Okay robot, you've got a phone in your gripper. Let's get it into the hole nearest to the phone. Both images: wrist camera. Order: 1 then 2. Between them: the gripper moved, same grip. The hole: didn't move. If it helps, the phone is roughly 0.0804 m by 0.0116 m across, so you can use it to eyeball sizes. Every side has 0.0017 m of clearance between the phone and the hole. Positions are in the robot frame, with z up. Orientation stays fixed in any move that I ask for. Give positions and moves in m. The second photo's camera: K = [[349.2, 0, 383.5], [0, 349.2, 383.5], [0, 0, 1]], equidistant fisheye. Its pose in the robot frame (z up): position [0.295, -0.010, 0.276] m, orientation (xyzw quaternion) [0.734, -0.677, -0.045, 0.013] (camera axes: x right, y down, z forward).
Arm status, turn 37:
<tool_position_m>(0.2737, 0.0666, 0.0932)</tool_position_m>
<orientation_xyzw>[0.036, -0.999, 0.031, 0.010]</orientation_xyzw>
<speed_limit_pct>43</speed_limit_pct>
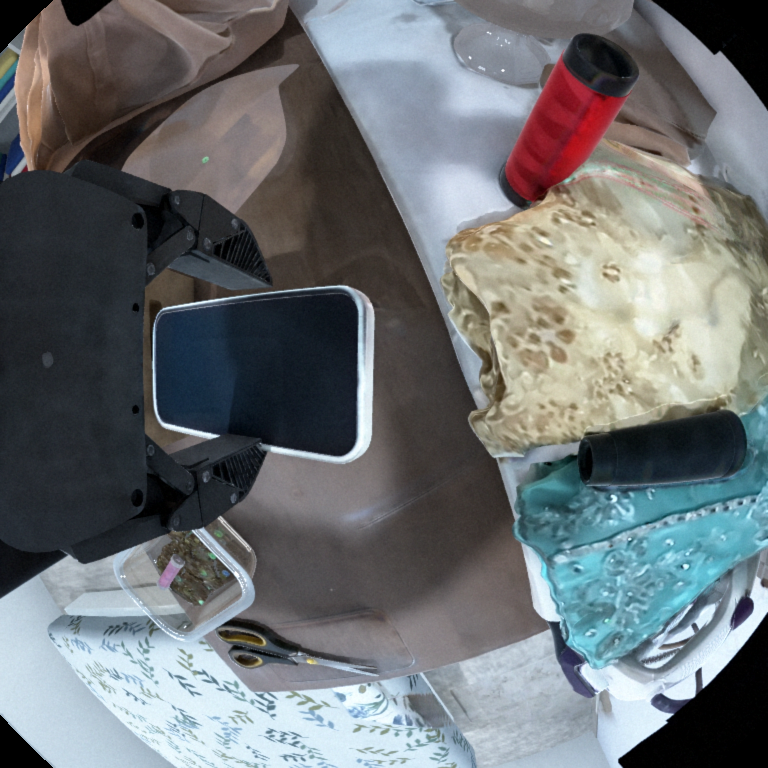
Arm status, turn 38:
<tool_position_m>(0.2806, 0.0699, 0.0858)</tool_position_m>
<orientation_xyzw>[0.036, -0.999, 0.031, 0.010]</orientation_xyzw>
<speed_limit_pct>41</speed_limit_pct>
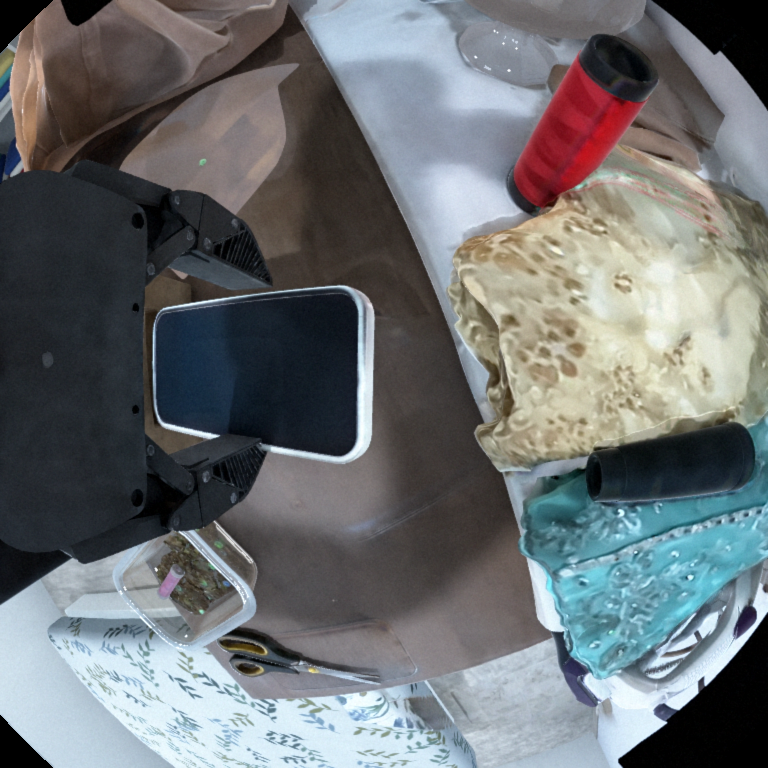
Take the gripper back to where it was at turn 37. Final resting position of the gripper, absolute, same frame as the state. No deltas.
(0.2737, 0.0666, 0.0932)

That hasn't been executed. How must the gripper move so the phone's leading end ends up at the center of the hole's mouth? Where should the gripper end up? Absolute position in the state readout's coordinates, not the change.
(0.2805, 0.0741, 0.0853)
